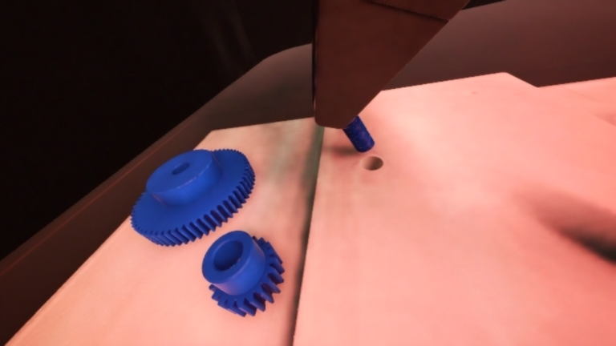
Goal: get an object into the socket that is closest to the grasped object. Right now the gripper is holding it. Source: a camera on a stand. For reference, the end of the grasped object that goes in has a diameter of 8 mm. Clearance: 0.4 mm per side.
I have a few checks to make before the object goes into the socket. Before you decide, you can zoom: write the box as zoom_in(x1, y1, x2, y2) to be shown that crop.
zoom_in(310, 90, 410, 190)
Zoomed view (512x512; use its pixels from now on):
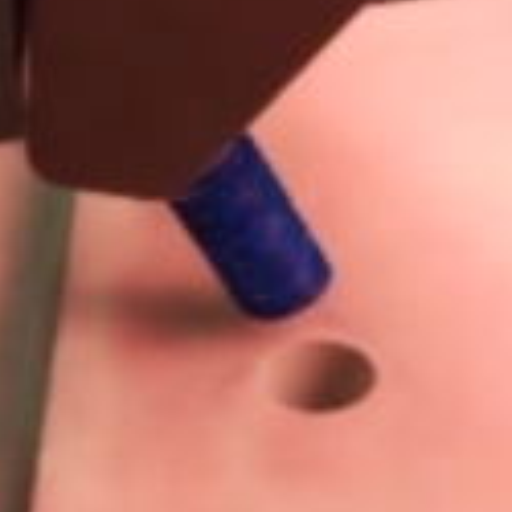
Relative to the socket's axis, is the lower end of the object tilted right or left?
Right
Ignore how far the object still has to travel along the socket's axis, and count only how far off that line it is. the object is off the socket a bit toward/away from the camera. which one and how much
away, 7 mm
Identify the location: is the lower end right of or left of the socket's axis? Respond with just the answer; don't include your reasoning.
Left
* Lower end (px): [286, 289]
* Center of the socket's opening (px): [315, 373]
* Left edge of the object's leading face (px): [241, 305]
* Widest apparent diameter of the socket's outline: 113 px
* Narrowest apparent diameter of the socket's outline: 70 px
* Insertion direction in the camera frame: [0.21, 0.73, 0.66]
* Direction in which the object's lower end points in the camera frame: [0.60, 0.60, 0.53]
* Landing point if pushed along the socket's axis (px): [286, 322]
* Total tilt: 25°
